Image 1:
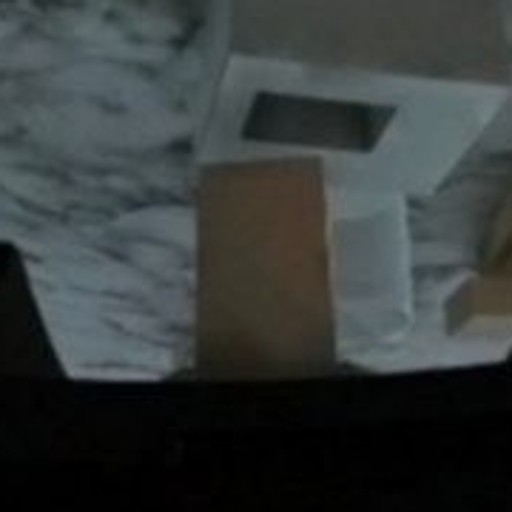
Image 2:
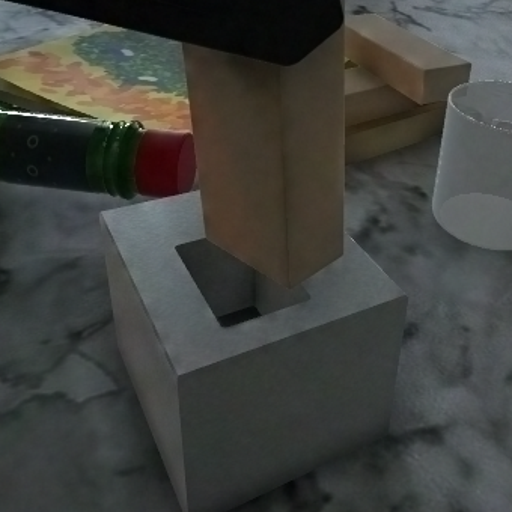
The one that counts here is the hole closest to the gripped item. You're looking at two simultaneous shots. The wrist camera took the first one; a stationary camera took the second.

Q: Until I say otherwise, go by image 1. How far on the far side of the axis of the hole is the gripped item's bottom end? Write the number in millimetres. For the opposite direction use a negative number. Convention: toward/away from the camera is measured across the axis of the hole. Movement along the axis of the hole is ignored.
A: 0

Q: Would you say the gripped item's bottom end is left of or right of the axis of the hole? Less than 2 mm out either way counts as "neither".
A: left

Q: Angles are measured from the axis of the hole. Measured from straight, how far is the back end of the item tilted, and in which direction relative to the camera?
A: 2°, toward the camera

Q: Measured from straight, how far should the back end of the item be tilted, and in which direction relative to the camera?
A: 2°, away from the camera

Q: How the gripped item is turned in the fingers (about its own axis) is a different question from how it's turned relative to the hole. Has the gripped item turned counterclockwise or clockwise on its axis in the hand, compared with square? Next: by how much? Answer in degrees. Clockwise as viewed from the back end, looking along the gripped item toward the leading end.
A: counterclockwise, 6°

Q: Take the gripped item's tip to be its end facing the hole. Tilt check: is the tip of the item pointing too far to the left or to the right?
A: left

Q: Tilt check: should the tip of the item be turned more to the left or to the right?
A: right

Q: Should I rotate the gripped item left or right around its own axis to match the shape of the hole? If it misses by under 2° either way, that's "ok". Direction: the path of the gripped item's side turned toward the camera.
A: right

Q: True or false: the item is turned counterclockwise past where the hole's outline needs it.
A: True

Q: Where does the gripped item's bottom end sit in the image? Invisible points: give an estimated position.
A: (263, 176)

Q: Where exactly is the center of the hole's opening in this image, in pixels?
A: (317, 124)

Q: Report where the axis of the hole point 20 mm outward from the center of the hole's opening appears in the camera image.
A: (317, 208)

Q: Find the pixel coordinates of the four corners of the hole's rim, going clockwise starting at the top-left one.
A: (257, 90), (399, 107), (370, 153), (239, 138)

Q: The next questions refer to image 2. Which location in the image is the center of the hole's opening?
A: (240, 271)

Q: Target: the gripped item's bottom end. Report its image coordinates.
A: (273, 247)

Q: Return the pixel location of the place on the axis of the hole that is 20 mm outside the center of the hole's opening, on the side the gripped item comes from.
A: (239, 193)

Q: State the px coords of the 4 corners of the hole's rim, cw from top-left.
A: (173, 246), (254, 225), (313, 298), (222, 329)

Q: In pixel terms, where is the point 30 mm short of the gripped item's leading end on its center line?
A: (265, 108)

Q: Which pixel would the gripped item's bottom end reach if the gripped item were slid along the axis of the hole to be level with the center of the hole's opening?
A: (272, 296)

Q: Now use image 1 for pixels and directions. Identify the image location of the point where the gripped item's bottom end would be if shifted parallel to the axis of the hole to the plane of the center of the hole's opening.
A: (265, 124)

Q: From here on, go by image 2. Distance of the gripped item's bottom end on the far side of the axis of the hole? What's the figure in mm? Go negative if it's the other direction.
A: -9

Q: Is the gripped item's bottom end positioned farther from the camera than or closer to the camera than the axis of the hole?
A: closer
